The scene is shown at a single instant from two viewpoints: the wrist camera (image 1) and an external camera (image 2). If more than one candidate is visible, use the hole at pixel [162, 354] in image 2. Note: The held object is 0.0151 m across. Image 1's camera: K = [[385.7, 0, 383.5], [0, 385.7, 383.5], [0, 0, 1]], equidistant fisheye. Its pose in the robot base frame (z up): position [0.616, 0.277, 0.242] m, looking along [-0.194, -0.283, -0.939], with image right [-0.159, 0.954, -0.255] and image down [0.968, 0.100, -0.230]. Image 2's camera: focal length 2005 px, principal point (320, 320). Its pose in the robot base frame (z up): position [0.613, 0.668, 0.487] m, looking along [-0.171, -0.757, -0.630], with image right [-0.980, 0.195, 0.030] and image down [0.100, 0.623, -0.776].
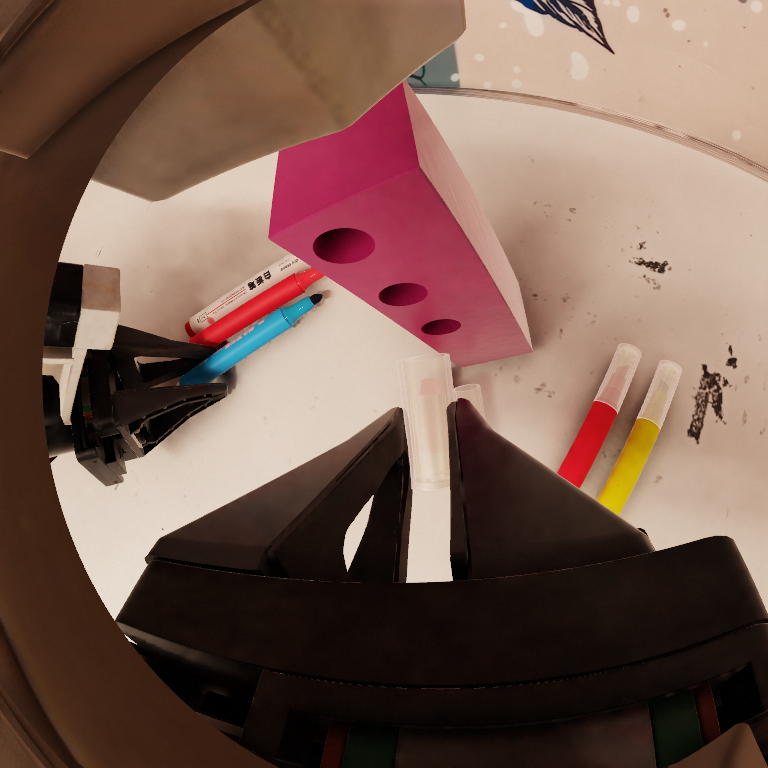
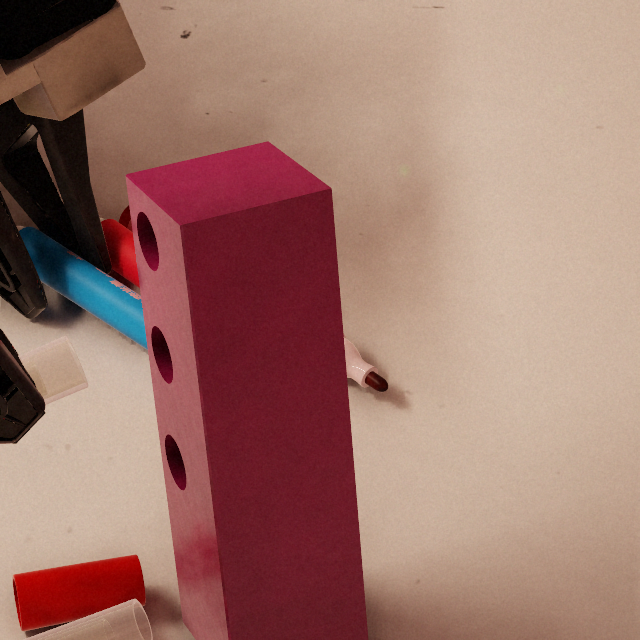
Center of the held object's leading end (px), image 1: (422, 357)
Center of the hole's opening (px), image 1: (403, 295)
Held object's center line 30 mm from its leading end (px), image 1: (434, 463)
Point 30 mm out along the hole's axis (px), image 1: (411, 382)
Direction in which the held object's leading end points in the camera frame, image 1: [-0.11, -0.99, 0.05]
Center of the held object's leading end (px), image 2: (77, 361)
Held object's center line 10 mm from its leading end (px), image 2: (42, 376)
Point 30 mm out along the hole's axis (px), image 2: (58, 382)
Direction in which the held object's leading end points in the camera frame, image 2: [0.90, -0.39, 0.20]
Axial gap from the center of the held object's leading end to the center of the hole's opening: 26 mm
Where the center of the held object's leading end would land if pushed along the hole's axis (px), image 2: (168, 336)
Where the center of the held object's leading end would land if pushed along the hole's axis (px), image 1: (413, 276)

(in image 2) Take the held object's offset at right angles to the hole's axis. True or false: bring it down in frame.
True

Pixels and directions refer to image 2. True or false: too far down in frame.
False

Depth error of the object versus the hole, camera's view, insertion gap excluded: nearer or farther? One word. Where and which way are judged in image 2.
nearer

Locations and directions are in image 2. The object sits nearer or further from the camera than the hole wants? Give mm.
Nearer, 11 mm.

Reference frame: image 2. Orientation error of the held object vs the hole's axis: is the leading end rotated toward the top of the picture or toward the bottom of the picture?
Up

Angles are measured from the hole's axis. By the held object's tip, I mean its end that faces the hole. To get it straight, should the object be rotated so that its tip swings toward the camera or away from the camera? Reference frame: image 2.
Away from the camera

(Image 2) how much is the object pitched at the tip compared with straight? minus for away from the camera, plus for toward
+8°
